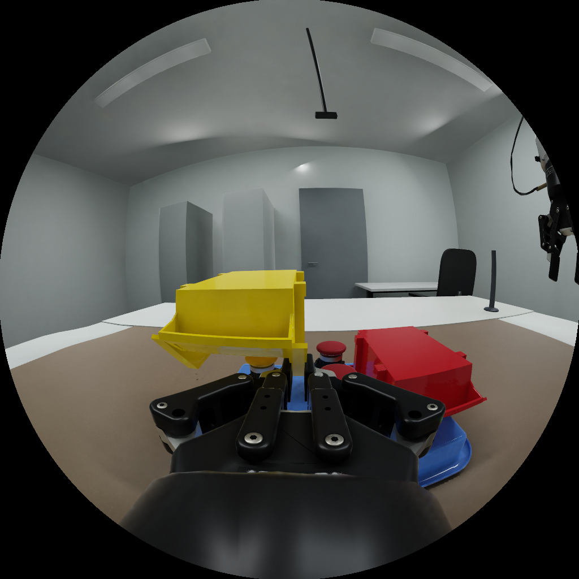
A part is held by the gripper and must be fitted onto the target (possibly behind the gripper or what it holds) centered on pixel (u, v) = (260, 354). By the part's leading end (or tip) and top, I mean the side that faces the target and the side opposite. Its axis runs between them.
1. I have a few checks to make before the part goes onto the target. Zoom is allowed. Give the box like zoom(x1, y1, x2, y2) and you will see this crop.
zoom(150, 260, 360, 470)
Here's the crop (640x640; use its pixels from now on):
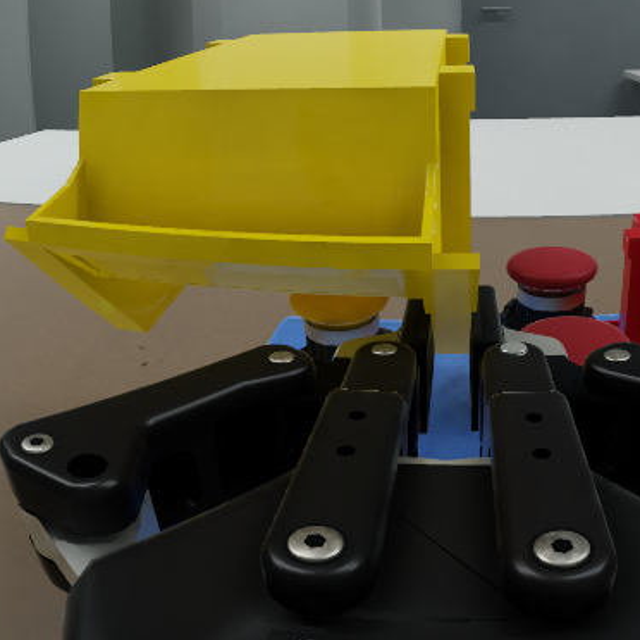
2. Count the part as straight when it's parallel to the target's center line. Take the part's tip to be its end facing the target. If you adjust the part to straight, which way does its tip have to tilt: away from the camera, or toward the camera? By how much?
Toward the camera, 4 degrees
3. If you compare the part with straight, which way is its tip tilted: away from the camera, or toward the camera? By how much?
Away from the camera, 4 degrees
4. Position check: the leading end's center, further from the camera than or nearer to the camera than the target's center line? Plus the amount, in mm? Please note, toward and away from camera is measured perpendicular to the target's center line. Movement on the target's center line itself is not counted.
Further, 2 mm
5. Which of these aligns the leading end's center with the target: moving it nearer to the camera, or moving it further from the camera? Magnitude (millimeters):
Nearer, 2 mm
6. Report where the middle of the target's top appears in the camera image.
(338, 288)
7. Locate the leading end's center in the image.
(328, 246)
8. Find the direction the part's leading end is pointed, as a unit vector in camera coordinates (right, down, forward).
[0.02, 0.98, 0.19]
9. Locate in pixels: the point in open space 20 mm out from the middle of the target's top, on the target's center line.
(334, 240)
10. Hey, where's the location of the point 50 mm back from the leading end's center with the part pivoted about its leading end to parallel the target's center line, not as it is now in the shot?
(319, 119)
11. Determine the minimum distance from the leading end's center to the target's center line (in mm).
3 mm
